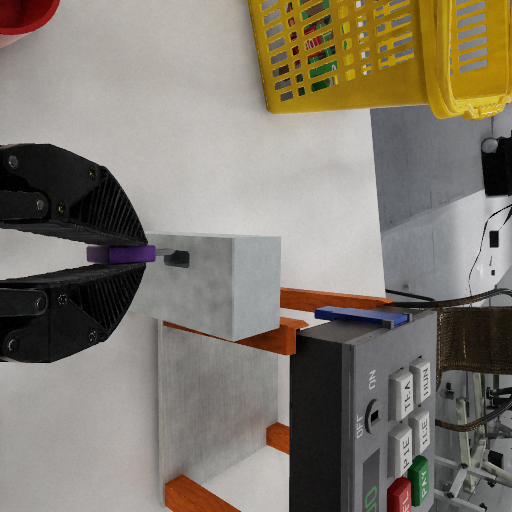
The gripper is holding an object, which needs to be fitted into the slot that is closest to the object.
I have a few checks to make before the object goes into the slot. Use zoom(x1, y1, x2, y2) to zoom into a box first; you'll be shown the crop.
zoom(100, 170, 250, 320)
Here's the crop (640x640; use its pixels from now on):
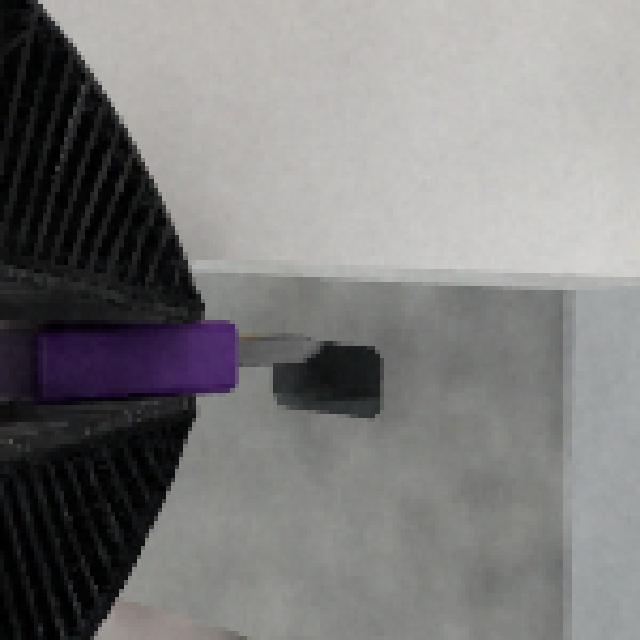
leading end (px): [306, 346]
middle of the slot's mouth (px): [325, 377]
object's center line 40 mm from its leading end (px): [25, 361]
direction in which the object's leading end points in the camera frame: [0.67, -0.05, 0.74]
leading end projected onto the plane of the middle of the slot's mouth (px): [335, 344]
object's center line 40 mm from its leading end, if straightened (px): [25, 361]

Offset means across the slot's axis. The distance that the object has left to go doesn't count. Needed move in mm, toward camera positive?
-2.9 mm

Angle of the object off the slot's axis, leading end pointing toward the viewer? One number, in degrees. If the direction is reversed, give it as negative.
0.0
